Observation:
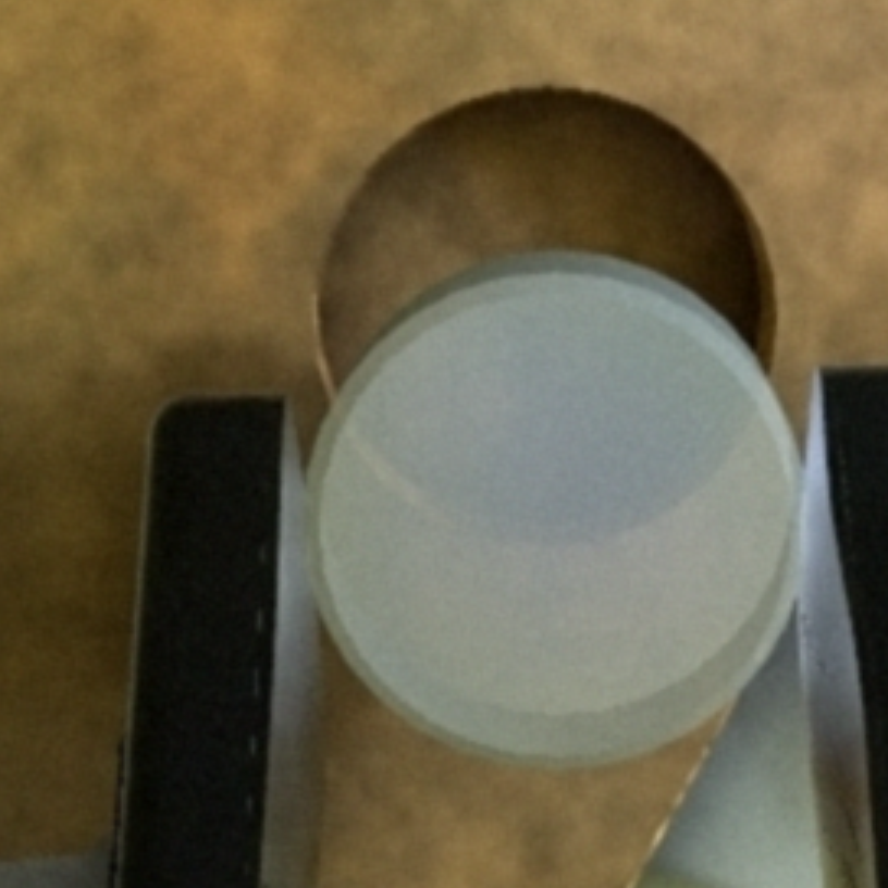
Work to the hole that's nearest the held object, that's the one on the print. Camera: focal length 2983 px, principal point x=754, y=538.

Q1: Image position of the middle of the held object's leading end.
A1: x=558, y=485

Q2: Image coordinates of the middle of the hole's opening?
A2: x=547, y=320

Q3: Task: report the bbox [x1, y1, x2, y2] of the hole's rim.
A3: [315, 89, 774, 544]

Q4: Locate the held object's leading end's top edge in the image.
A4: x=554, y=249

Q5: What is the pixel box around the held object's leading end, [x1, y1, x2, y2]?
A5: [321, 251, 791, 713]

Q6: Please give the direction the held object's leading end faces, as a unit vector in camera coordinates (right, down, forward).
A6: [-0.06, -0.19, 0.98]

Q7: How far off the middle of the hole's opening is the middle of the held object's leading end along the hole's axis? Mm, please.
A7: Unclear when looking along the axis: probably 0 to 18 mm. A side view would help.

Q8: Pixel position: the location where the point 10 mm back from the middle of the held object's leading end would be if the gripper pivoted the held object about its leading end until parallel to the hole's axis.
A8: x=568, y=519

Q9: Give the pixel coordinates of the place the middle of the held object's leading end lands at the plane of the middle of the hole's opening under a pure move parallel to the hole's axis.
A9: x=548, y=456

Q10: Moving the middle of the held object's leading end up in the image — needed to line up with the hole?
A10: Yes

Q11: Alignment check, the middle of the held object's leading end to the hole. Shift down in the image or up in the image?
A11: Up

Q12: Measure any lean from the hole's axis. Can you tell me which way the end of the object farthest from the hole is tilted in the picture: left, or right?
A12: Left

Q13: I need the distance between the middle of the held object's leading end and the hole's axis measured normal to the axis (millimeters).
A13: 8 mm
